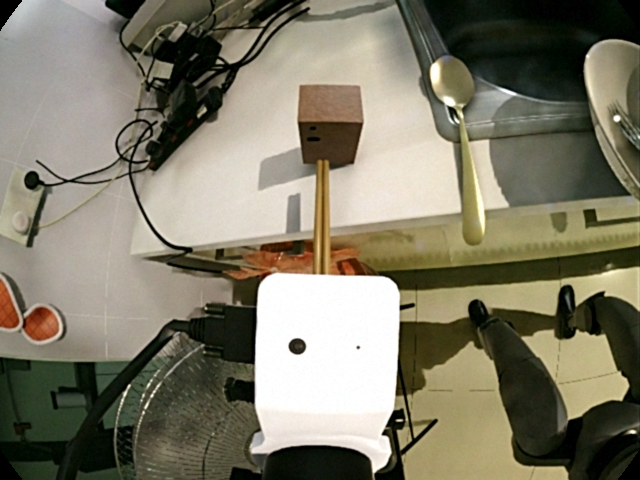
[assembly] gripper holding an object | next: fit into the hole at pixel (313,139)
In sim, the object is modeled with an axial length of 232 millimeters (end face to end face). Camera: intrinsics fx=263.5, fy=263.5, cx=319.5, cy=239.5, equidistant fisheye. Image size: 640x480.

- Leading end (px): (322, 161)
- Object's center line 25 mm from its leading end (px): (322, 187)
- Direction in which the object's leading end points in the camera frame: [0.01, -0.98, 0.19]
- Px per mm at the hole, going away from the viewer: 0.6
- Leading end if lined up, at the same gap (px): (313, 155)
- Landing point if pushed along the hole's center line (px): (322, 145)
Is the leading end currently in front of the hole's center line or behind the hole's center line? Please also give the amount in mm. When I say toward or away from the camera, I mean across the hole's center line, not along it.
10 mm behind
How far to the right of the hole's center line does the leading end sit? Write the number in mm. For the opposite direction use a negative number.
8
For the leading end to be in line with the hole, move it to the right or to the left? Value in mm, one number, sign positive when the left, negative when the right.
8
